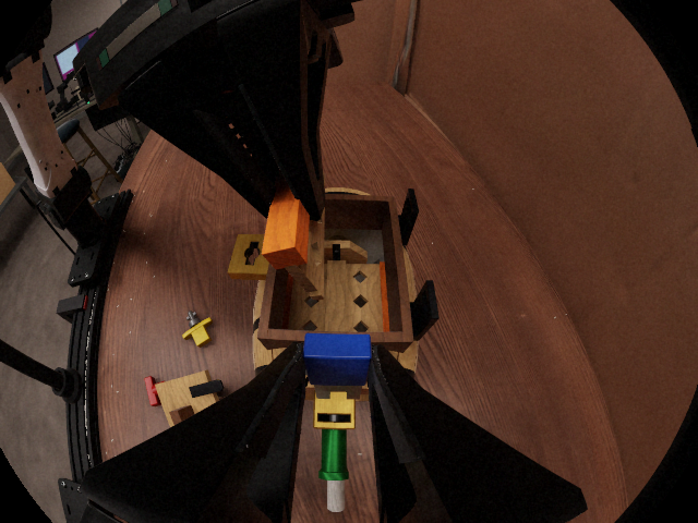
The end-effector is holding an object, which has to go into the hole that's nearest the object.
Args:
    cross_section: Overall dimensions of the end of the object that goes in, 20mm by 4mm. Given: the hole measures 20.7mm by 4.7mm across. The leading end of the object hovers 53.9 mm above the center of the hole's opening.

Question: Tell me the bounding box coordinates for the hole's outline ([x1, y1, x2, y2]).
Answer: [317, 413, 350, 422]

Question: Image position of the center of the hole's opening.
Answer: [334, 417]

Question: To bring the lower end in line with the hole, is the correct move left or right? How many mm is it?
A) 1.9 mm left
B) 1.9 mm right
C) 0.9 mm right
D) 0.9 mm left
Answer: A

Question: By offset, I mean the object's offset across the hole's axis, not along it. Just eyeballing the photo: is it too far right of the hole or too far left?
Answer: It's too far right.

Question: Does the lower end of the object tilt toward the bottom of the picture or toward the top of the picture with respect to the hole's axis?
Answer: Down

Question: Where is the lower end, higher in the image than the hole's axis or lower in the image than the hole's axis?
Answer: Higher

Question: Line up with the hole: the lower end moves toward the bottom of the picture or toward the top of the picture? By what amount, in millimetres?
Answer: Down, 9.7 mm

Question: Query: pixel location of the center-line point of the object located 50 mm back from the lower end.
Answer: [337, 346]

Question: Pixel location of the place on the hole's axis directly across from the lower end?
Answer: [334, 416]

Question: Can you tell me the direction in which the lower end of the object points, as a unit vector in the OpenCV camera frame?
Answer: [-0.03, 0.74, 0.67]

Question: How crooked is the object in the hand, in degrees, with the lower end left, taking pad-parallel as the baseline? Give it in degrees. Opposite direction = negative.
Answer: 0

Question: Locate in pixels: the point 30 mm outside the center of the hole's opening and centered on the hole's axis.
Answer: [334, 417]

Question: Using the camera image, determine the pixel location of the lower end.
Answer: [338, 397]

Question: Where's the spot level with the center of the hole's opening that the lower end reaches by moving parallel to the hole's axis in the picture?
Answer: [337, 403]
